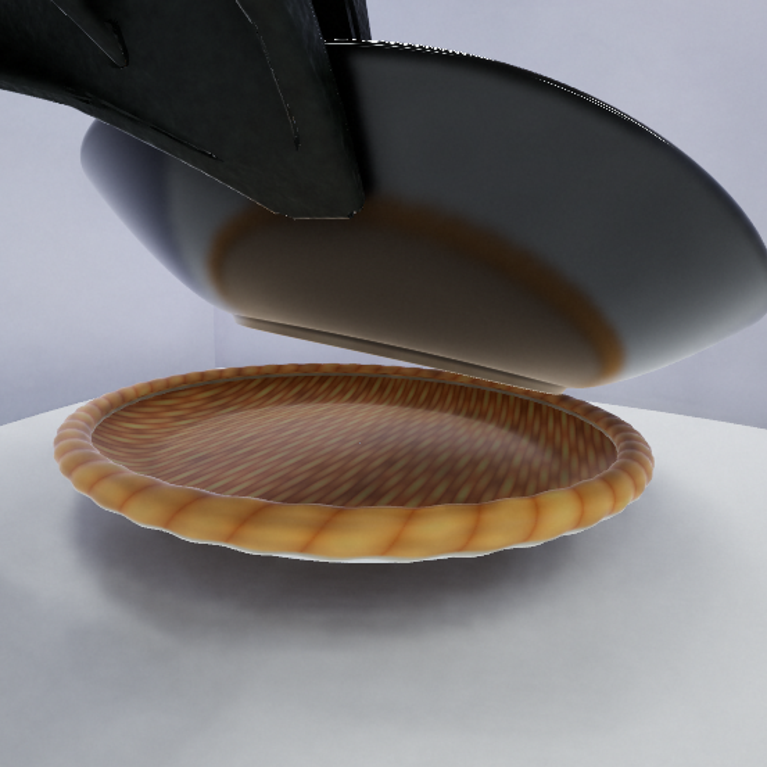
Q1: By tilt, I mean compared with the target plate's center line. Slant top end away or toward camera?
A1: toward
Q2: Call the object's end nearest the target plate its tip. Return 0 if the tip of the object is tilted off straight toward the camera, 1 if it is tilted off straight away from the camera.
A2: 0
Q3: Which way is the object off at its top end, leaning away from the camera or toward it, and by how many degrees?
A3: Away from the camera, 3°
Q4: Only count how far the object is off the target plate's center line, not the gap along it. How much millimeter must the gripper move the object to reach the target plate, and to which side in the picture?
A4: 12.5 mm to the left
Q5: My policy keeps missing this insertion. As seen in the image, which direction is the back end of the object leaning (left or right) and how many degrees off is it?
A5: Right, 9 degrees
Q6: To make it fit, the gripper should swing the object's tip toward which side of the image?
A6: Right
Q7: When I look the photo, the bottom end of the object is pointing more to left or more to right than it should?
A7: left
